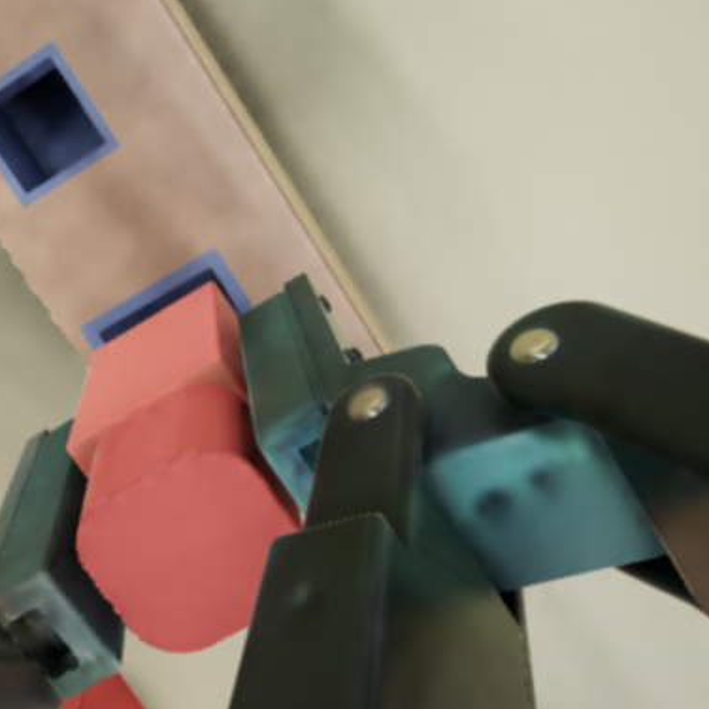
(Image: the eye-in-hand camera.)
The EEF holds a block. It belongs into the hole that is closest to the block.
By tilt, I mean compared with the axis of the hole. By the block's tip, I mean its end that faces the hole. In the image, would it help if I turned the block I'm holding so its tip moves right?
Yes
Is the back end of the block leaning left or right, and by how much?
Right, 7°
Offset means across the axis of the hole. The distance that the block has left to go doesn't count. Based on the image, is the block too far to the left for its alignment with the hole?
No
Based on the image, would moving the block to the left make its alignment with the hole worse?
No
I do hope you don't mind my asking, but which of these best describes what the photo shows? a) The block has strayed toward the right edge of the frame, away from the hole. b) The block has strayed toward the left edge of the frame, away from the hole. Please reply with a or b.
a
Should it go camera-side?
No.
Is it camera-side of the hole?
Yes.
